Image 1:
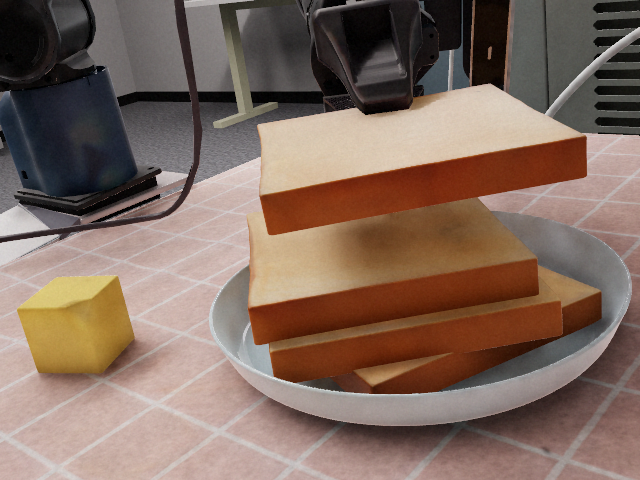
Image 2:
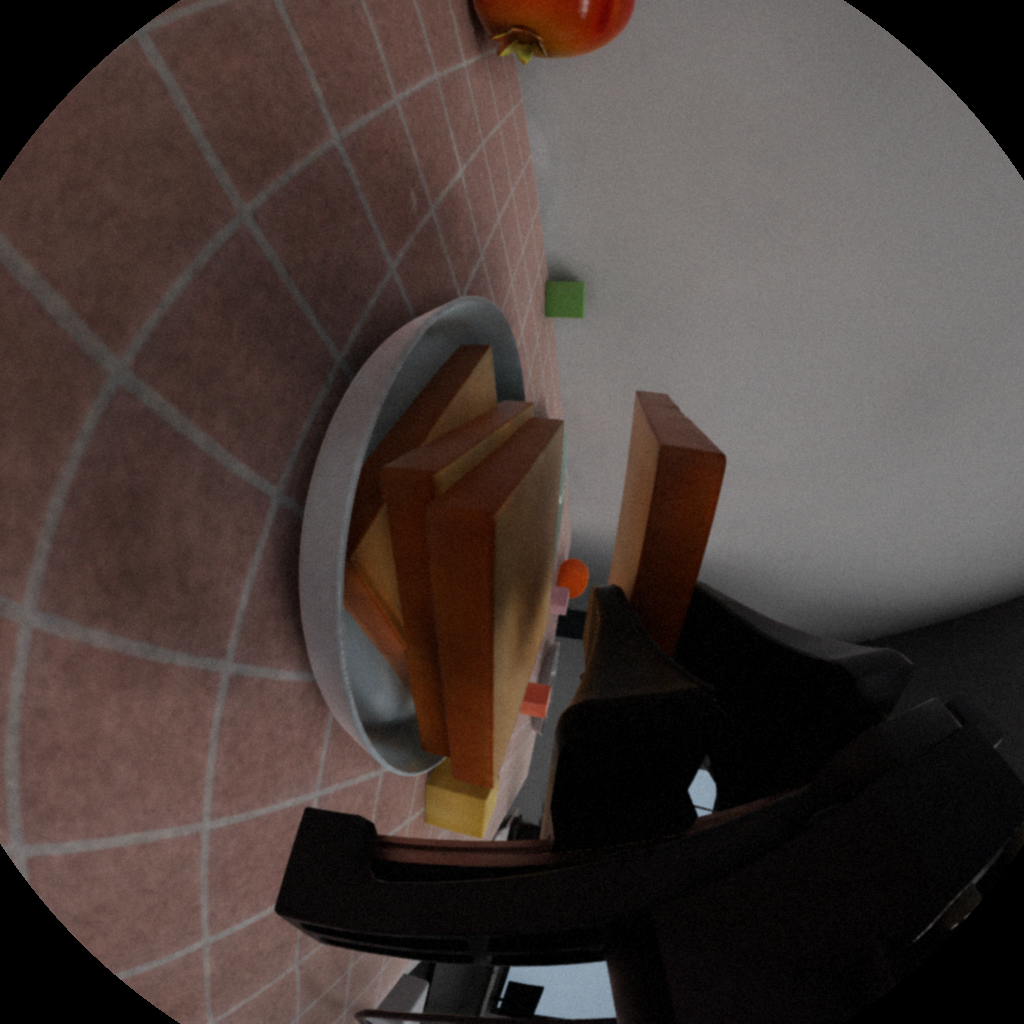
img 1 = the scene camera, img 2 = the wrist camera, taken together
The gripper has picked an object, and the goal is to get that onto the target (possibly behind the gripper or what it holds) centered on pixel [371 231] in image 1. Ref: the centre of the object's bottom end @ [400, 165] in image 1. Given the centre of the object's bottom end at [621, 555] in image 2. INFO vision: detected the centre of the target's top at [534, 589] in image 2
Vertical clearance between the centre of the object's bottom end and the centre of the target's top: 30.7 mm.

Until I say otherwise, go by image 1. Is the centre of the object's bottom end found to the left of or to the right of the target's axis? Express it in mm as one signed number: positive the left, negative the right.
-15.3
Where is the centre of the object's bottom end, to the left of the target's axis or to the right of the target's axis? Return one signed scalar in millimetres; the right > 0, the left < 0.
15.3
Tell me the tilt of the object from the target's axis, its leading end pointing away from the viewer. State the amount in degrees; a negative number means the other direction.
0
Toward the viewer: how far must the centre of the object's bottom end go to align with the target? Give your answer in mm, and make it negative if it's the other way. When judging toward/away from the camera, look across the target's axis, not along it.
-8.4
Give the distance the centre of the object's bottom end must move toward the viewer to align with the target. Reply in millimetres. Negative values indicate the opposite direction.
-8.4
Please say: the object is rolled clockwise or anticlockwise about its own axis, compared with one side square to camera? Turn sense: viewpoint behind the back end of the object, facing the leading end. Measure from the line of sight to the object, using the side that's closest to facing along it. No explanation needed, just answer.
anticlockwise
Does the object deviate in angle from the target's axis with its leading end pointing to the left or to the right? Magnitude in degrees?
1° right
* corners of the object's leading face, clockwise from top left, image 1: [263, 155], [493, 114], [590, 178], [268, 237]
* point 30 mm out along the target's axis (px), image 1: [363, 166]
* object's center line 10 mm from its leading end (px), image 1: [397, 141]
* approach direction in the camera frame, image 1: [0.14, 0.92, 0.36]
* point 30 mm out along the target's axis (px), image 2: [613, 600]
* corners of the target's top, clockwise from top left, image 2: [564, 416], [549, 614], [494, 791], [494, 517]
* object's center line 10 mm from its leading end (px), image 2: [647, 558]
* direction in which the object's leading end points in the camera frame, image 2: [-0.97, -0.13, 0.20]
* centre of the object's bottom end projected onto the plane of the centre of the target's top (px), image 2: [542, 544]
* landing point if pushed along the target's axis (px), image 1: [407, 234]
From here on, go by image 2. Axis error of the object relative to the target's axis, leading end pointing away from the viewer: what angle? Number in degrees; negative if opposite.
-1
